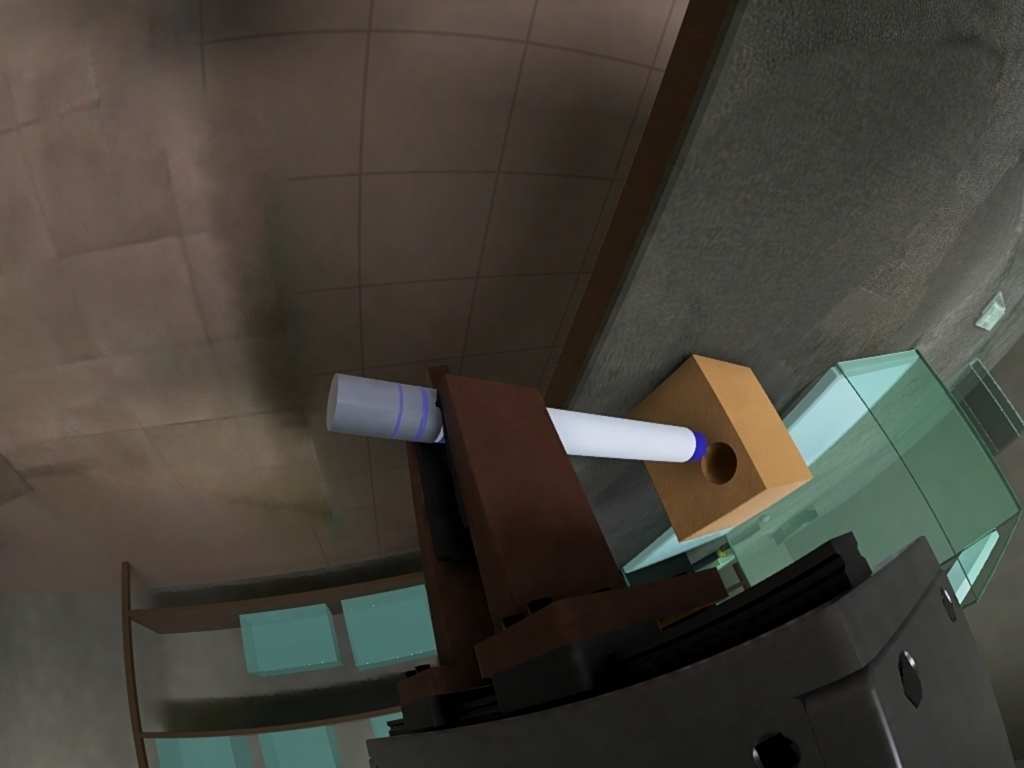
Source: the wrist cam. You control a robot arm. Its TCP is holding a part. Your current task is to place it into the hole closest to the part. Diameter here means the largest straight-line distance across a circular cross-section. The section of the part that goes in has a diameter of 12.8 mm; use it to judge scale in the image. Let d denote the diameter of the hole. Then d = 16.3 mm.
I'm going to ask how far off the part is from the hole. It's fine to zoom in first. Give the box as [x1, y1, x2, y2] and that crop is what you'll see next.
[600, 340, 780, 520]
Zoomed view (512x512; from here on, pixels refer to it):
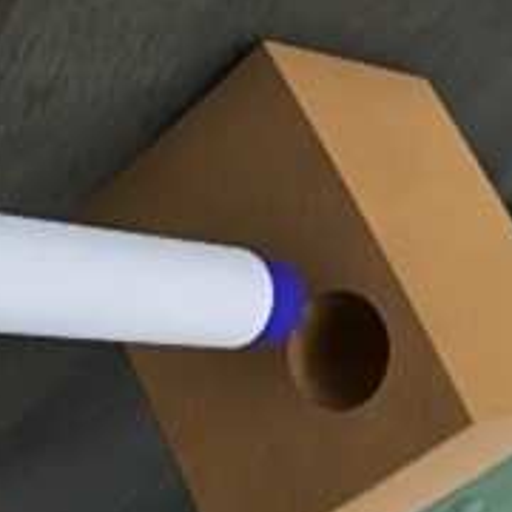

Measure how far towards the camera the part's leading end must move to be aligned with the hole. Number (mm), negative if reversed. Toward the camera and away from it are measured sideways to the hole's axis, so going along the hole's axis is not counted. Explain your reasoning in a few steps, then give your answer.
Leading end at (272, 302), hole at (338, 350)
Gap along the axis ≈ 7.8 mm
Pushed straight in, it lands at (302, 301)
Its miss has a component of 33.5 px further from the camera
Scale that way ≈ 6.17 px/mm
Offset = 33.5 / 6.17 = 5.4 mm
Answer: 5.4

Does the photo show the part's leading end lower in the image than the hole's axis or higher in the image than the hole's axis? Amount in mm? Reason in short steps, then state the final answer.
Leading end at (272, 302), hole at (338, 350)
Gap along the axis ≈ 7.8 mm
Pushed straight in, it lands at (302, 301)
Its miss has a component of 51.6 px toward the top of the picture
Scale that way ≈ 7.37 px/mm
Offset = 51.6 / 7.37 = 7.0 mm
Answer: higher, 7.0 mm

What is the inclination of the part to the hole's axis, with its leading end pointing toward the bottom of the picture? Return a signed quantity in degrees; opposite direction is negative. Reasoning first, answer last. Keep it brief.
Leading end at (272, 302)
30 mm back along its center line: (119, 285)
If it were straight, that would be at (132, 305)
The difference has a component of 21.0 px toward the top of the picture
At about 8.54 px/mm, that's 21.0 / 8.54 = 2.5 mm
Its rear end leans asin(2.5 / 30) = 5° that way, so its leading end points toward the bottom of the picture
Answer: 5

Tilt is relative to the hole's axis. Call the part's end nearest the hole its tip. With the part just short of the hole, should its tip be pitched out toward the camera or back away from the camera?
Back away from the camera

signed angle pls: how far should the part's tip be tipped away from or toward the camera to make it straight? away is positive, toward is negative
+4°

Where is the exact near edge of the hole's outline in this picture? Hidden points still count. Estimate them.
(390, 348)

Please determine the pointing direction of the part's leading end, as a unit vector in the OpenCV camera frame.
[0.86, 0.15, 0.50]

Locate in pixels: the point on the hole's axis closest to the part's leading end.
(308, 353)
